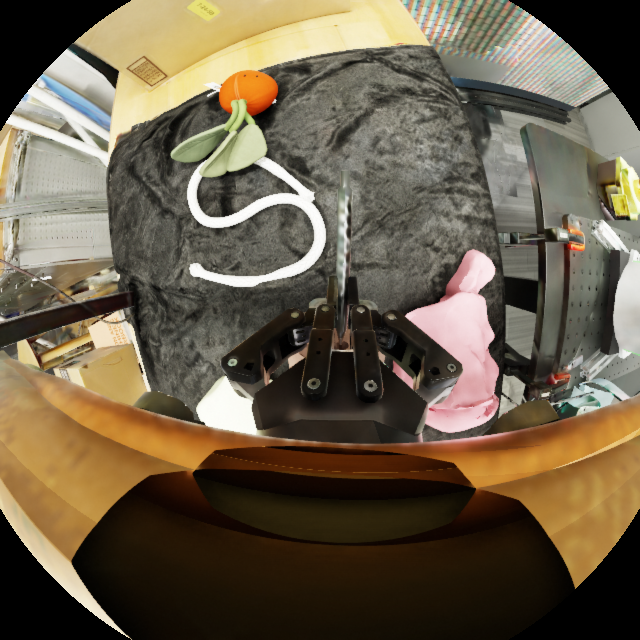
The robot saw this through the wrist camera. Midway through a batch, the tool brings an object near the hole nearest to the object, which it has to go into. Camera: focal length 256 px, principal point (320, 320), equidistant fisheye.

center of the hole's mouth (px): (342, 345)
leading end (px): (340, 344)
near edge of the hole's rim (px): (342, 349)
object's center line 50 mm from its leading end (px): (342, 295)
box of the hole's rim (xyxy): [335, 341, 348, 349]
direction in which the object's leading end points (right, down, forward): [0.01, 0.81, 0.59]
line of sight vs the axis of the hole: 49°
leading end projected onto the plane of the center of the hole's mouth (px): (340, 346)
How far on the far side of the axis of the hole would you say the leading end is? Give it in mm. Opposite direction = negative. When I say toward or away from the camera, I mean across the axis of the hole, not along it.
-1.9
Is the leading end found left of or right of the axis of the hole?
left
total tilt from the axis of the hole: 1°
